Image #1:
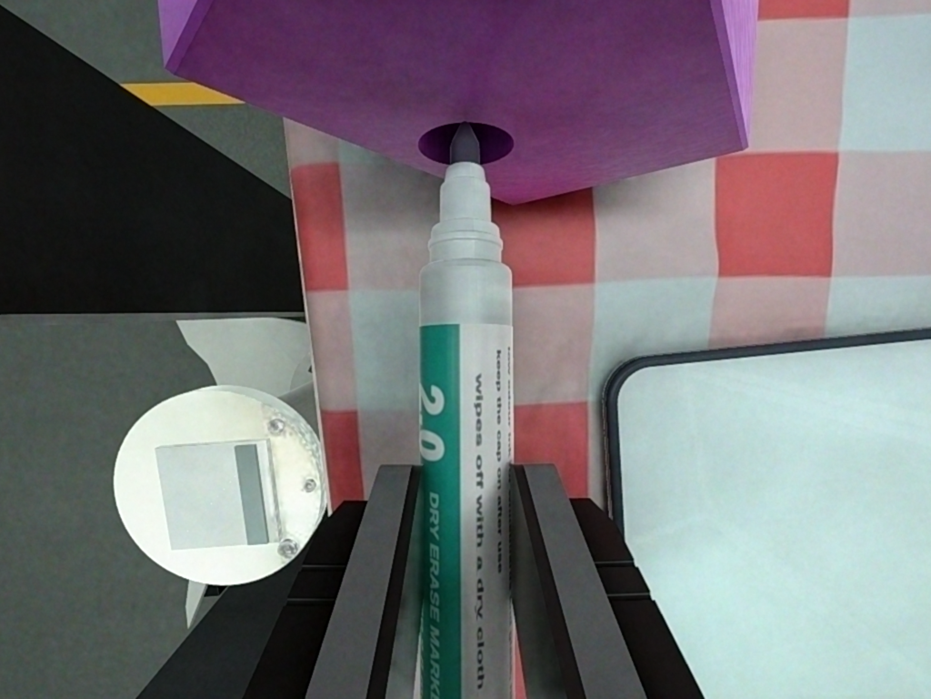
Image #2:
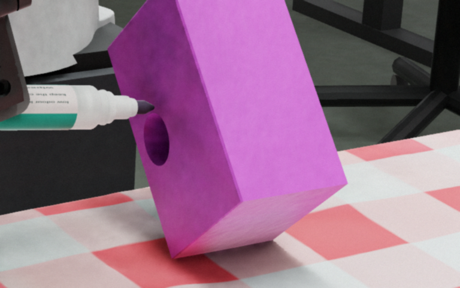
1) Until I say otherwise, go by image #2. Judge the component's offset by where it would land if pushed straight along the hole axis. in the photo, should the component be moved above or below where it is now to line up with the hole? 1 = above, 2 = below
2
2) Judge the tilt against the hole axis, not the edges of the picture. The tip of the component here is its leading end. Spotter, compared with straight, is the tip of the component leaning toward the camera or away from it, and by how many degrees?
Away from the camera, 2°
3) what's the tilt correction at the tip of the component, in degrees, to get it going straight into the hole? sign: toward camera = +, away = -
+2°
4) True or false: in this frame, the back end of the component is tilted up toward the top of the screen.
True
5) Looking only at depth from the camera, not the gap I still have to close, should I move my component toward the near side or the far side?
Toward the far side.
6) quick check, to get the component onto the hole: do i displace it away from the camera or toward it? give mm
away from the camera, 4 mm
